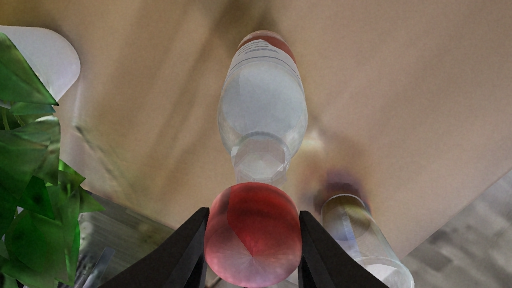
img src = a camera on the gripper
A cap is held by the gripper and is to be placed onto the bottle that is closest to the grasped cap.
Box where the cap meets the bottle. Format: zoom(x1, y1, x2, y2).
zoom(140, 28, 400, 288)
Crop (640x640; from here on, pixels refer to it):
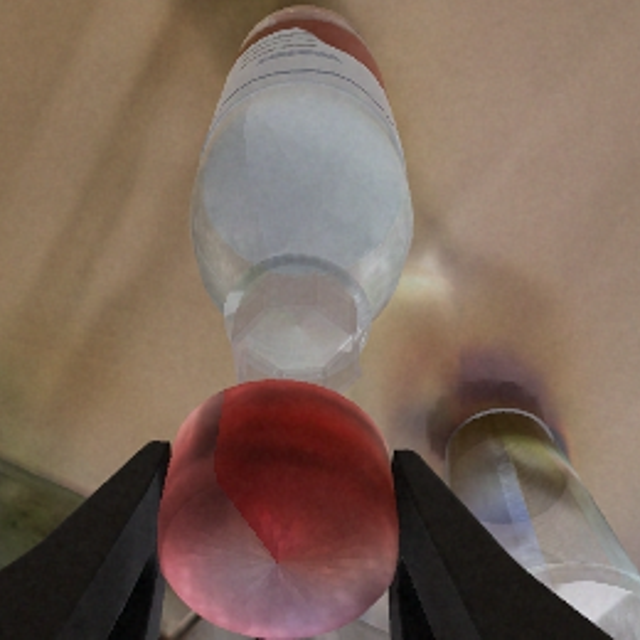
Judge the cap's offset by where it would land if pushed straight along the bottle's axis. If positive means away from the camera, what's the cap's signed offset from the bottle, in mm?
-10.9 mm
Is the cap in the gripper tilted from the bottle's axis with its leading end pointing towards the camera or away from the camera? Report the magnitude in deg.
away, 1 deg
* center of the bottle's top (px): x=295, y=359
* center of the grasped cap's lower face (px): x=281, y=470
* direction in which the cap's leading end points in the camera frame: [0.02, -0.48, 0.88]
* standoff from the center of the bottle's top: 44.3 mm
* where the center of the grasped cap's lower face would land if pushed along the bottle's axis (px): x=288, y=312
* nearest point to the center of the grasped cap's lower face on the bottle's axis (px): x=291, y=525
